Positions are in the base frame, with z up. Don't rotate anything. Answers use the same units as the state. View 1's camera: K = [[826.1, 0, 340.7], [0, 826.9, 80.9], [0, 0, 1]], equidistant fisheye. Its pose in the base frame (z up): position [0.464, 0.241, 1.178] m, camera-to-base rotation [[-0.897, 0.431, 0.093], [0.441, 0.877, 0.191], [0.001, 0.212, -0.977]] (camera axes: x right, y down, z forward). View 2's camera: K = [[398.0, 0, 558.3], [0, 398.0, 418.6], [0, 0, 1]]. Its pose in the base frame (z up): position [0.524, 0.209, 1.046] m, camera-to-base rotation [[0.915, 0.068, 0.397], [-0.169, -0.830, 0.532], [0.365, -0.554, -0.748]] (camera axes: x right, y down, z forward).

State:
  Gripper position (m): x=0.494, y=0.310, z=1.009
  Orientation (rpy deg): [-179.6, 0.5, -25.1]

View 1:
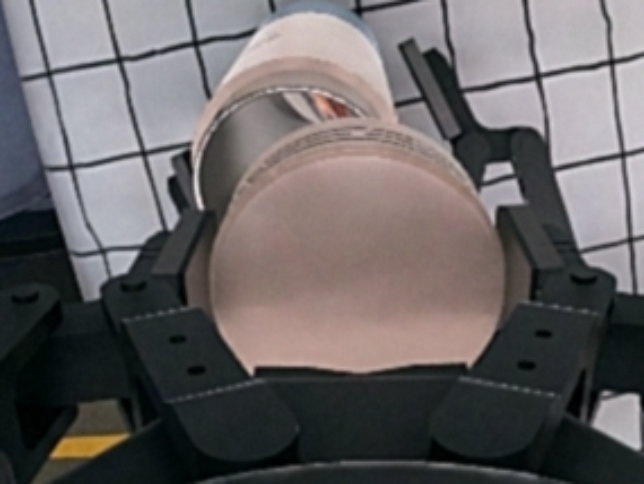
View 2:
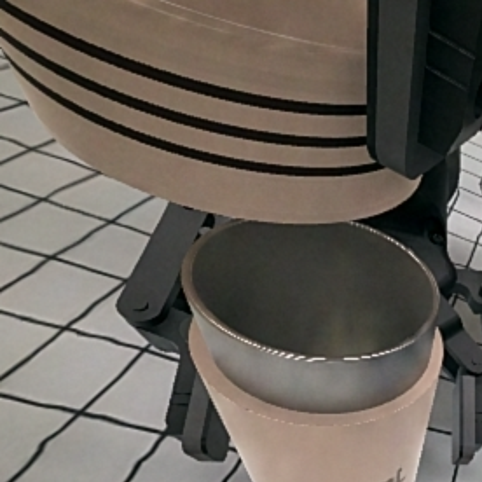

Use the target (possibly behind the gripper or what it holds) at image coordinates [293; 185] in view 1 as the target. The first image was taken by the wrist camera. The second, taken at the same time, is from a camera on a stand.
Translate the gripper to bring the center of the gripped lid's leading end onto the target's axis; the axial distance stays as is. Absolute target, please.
x=0.506, y=0.297, z=1.009

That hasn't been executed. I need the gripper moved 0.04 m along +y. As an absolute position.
x=0.494, y=0.350, z=1.009

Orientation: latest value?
[-179.6, 0.5, -25.1]
